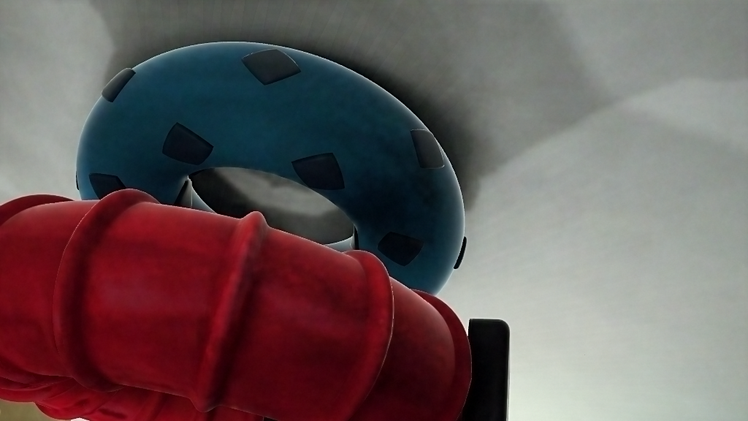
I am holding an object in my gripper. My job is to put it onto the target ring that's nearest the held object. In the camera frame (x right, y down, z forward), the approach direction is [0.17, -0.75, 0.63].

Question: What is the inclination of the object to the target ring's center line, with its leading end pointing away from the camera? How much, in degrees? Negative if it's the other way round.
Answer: -14

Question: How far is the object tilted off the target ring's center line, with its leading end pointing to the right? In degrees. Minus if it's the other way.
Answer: -3

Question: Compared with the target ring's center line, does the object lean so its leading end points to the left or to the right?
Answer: left

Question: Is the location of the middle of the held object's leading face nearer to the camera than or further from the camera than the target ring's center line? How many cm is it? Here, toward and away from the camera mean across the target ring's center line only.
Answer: 2.55 cm nearer

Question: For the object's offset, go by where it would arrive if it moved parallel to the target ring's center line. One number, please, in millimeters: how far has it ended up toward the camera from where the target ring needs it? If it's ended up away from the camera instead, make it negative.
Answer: +25.5 mm

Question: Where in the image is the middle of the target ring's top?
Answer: [254, 257]

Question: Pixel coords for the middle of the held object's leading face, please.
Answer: [239, 285]

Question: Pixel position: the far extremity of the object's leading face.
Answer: [221, 333]

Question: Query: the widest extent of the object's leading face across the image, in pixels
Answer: 442

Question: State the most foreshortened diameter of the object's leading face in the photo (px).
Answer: 134

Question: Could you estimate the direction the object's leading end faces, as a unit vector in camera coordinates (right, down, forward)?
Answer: [0.19, -0.89, 0.43]

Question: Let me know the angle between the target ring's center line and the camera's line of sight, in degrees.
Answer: 57

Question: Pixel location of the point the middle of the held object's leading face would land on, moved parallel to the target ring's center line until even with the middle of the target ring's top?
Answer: [271, 193]
